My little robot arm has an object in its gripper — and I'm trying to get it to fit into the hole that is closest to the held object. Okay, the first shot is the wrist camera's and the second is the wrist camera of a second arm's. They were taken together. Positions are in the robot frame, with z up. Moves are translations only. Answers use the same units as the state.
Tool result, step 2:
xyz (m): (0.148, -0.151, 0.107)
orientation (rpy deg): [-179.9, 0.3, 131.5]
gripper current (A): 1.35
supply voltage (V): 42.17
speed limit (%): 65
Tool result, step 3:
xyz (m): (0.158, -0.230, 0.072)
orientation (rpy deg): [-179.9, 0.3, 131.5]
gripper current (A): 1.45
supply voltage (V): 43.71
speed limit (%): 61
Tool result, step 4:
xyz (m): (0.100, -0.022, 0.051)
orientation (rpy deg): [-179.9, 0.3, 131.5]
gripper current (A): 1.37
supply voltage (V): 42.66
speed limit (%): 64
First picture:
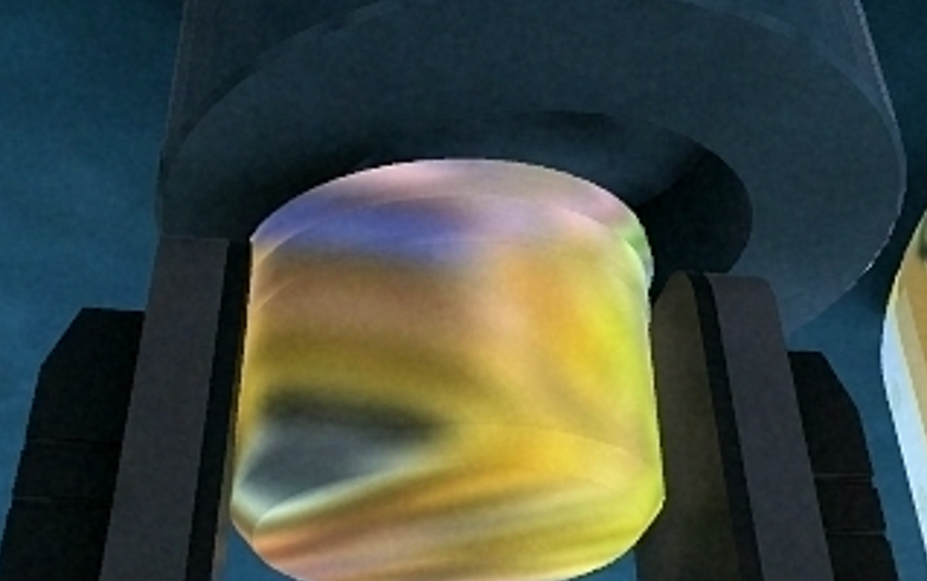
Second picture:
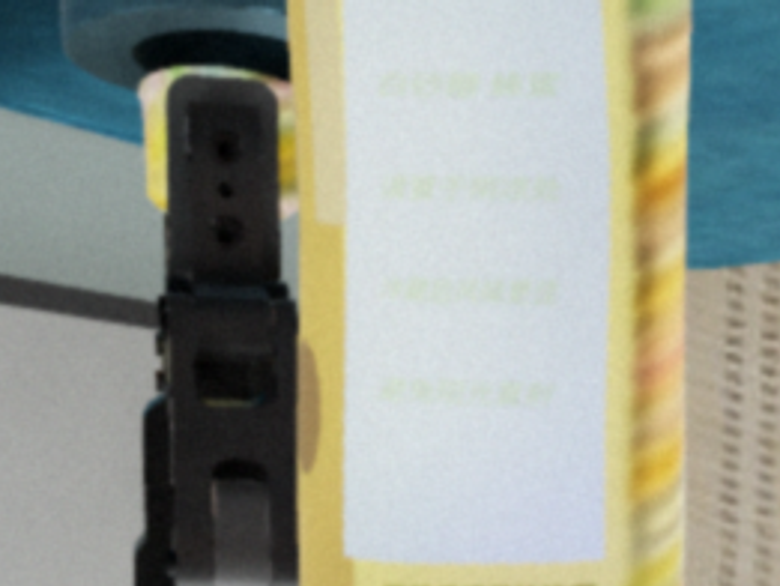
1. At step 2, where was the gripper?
(0.148, -0.151, 0.107)
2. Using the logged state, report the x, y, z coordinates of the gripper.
(0.100, -0.022, 0.051)
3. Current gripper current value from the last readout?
1.37 A
